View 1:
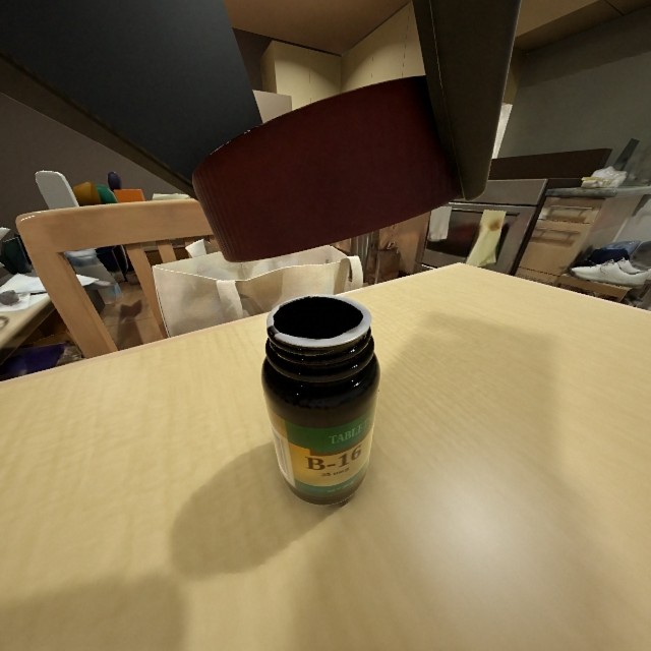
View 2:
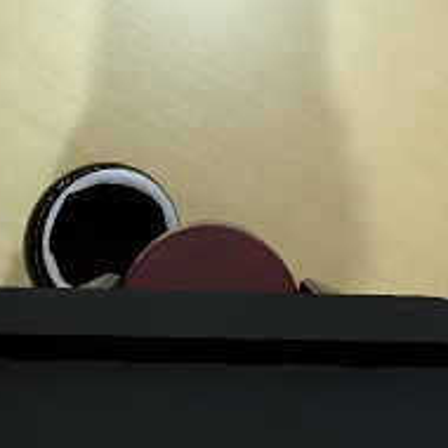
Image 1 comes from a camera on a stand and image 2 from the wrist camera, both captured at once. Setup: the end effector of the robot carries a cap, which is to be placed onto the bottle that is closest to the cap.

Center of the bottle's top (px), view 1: (319, 314)
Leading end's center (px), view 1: (335, 222)
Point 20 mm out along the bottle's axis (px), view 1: (317, 256)
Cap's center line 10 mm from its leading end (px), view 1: (320, 157)
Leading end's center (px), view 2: (209, 315)
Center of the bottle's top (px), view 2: (113, 237)
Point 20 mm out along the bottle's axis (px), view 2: (121, 234)
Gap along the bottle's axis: 32.7 mm
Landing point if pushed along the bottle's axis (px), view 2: (180, 308)
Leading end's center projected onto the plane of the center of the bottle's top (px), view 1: (334, 362)
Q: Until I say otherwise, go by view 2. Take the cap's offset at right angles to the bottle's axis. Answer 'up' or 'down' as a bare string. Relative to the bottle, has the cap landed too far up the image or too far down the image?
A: down
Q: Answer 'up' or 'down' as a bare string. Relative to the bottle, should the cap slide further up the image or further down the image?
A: up
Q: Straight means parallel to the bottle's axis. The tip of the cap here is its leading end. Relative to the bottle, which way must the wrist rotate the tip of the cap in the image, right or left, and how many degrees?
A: Left, 13 degrees
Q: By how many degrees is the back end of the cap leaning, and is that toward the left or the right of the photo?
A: 13°, toward the left.
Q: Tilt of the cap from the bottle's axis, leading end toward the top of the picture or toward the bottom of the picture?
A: Up
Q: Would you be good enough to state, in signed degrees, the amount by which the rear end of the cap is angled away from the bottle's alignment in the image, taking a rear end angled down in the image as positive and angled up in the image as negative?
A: +7°
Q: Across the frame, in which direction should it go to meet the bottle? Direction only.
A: left
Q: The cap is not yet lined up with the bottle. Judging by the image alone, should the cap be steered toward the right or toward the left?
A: Toward the left
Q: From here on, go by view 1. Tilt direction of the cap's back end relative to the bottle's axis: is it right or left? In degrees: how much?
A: 14 degrees left
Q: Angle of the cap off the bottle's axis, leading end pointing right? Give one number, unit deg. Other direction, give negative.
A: 14
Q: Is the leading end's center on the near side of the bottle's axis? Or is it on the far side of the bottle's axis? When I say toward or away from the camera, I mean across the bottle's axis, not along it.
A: Near side
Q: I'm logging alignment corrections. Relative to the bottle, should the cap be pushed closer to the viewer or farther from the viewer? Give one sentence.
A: It should be pushed farther from the viewer.
